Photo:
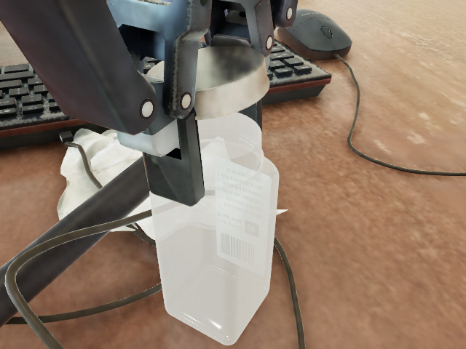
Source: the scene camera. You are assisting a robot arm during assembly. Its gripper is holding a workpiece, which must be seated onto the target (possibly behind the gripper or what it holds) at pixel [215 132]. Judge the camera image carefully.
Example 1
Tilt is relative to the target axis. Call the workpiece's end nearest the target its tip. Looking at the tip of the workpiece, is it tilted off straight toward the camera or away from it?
Toward
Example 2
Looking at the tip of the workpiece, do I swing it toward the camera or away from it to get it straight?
Away
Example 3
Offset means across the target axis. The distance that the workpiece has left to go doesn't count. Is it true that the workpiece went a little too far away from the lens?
Yes
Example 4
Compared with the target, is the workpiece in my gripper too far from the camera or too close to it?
It's too far from the camera.
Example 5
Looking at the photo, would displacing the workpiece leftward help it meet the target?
No
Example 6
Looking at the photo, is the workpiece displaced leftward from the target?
Yes
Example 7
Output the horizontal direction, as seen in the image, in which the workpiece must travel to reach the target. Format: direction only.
right
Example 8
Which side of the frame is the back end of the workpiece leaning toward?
Left
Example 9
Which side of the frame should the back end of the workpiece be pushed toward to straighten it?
Right
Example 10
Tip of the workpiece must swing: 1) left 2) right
1
